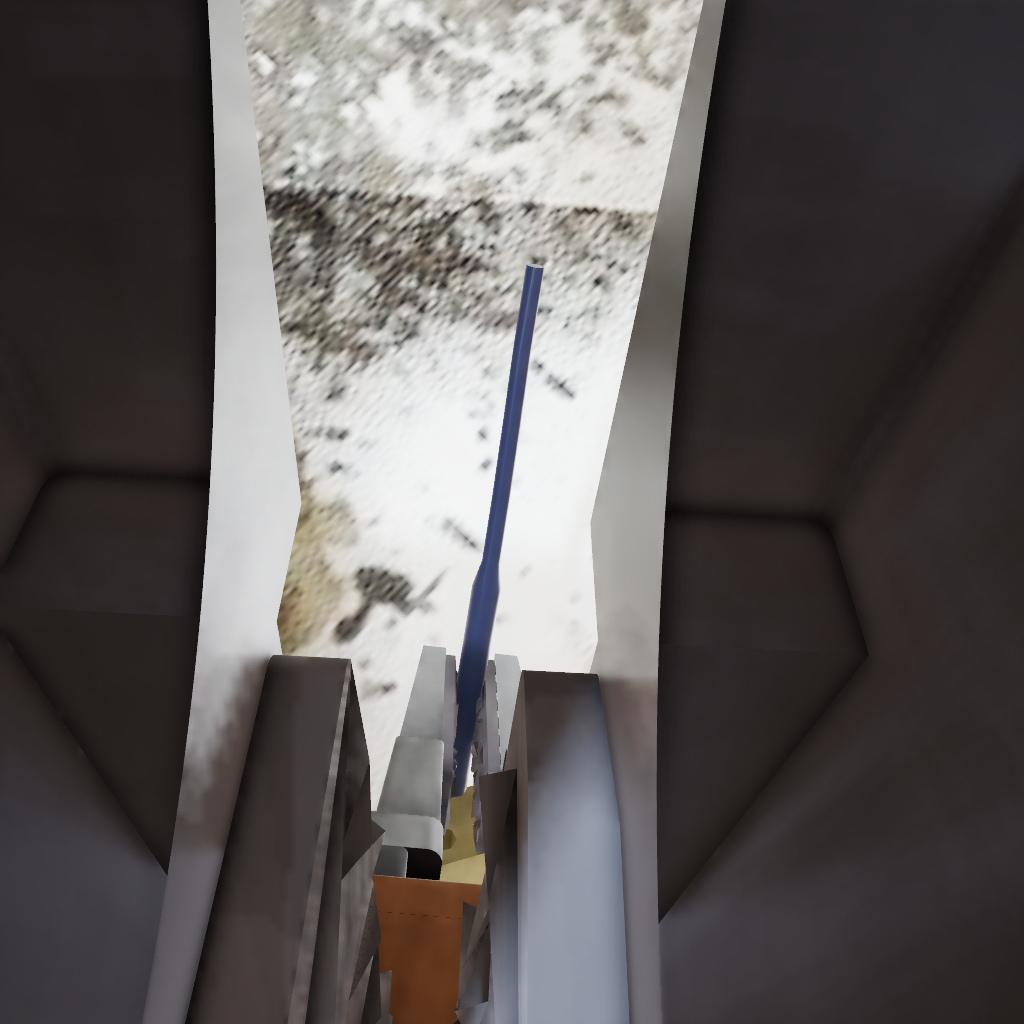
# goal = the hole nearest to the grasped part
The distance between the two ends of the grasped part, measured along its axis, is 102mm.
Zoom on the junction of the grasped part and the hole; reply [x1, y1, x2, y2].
[330, 670, 600, 940]
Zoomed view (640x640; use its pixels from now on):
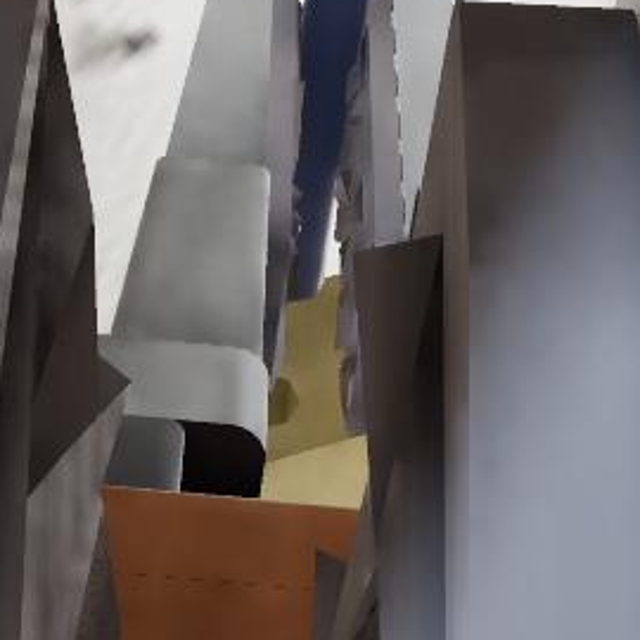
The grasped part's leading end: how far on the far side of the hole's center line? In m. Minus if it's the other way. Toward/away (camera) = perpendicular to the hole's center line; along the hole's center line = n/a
0.004
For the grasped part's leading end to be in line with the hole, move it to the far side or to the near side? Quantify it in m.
Near side, 0.004 m
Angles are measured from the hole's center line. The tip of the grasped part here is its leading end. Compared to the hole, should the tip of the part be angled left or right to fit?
Right.
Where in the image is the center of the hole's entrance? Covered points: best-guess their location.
(260, 400)
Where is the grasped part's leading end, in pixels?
(292, 280)
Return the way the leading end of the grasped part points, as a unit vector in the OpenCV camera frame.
[-0.15, 0.89, 0.42]
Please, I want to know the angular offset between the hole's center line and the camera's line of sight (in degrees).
45°
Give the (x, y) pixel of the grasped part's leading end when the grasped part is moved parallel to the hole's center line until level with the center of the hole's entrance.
(288, 365)
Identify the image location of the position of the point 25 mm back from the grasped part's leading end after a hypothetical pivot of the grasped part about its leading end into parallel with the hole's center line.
(303, 32)
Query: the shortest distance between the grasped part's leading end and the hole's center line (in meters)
0.005 m
